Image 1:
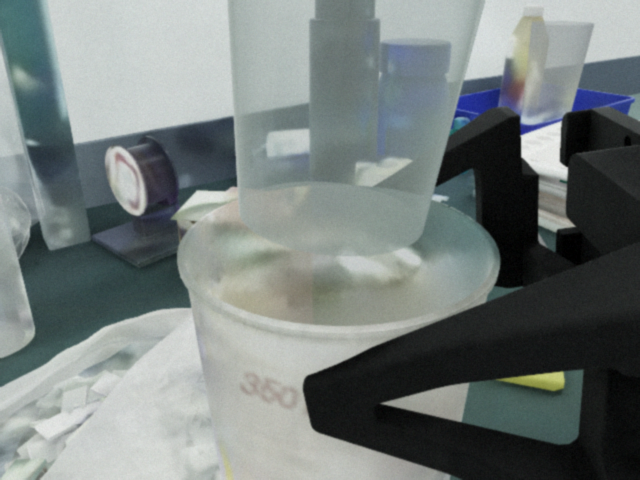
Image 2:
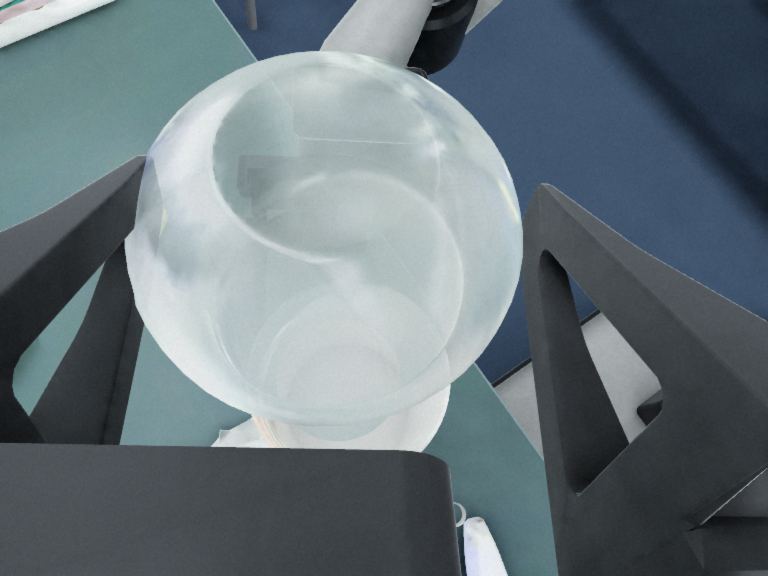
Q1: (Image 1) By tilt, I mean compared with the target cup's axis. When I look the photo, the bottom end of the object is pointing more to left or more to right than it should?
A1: left

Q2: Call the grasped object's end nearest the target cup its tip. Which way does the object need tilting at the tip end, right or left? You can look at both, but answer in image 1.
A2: Right

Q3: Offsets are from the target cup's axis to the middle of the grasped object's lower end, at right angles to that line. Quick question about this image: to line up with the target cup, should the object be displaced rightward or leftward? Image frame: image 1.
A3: It should be displaced rightward.

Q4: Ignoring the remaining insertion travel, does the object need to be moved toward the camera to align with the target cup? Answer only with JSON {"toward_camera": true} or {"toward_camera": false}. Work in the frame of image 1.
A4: {"toward_camera": true}

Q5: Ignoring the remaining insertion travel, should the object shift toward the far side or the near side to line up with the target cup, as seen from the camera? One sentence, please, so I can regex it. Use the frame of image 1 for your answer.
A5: It should shift toward the near side.
